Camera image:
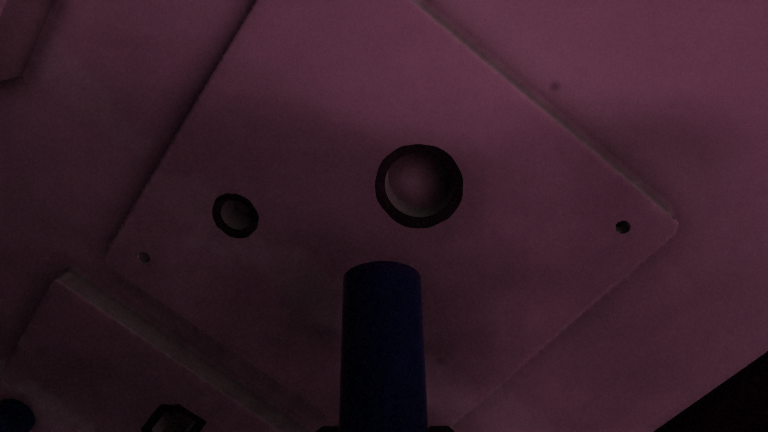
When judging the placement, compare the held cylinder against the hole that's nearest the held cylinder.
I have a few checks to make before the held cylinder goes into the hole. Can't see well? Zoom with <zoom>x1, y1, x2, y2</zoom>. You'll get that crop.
<zoom>160, 12, 580, 432</zoom>
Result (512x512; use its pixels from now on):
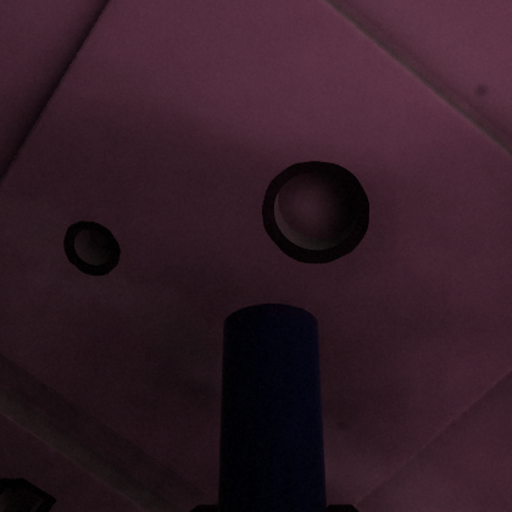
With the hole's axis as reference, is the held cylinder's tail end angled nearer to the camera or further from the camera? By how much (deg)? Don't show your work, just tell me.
further, 35°
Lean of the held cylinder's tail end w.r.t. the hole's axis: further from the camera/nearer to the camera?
further
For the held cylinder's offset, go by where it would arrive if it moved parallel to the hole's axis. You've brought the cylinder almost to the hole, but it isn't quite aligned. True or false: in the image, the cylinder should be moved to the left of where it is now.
False
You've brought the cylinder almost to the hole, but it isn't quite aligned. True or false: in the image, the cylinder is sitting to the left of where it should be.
True
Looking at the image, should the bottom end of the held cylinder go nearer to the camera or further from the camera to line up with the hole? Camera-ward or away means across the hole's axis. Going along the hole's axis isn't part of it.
nearer
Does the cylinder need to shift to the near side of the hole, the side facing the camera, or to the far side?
near
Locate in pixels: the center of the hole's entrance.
(315, 212)
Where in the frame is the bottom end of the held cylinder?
(270, 322)
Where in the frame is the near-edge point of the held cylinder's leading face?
(284, 302)
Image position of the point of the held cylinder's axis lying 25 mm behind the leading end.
(272, 474)
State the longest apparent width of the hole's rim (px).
85 px
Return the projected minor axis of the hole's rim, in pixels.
79 px
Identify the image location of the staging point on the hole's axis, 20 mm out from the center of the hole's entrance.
(305, 251)
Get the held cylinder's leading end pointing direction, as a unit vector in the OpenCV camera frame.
[-0.01, -0.86, 0.51]
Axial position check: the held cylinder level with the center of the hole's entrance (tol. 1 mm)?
no
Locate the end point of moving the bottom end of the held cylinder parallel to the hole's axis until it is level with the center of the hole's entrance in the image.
(291, 254)
